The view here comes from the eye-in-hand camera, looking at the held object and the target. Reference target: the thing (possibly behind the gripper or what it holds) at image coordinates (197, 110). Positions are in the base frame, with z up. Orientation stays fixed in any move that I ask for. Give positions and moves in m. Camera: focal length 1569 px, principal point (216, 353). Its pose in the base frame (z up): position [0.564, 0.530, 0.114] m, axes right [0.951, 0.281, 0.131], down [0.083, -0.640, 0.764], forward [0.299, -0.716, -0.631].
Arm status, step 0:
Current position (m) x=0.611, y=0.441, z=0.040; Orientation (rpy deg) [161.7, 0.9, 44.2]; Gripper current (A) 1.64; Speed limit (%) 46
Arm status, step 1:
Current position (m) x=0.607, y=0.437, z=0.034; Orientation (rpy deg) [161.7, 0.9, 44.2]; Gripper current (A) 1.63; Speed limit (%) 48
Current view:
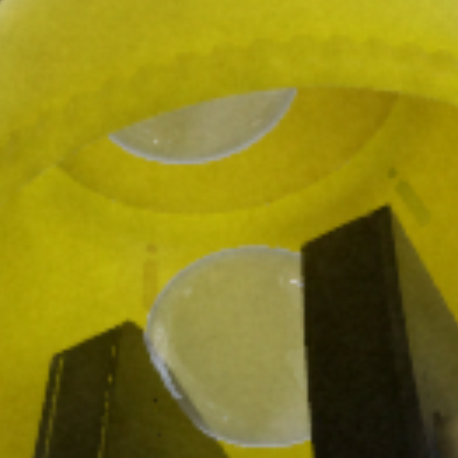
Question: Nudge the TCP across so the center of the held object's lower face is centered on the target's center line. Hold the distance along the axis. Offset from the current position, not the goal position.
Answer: x=-0.005, y=0.007, z=0.000
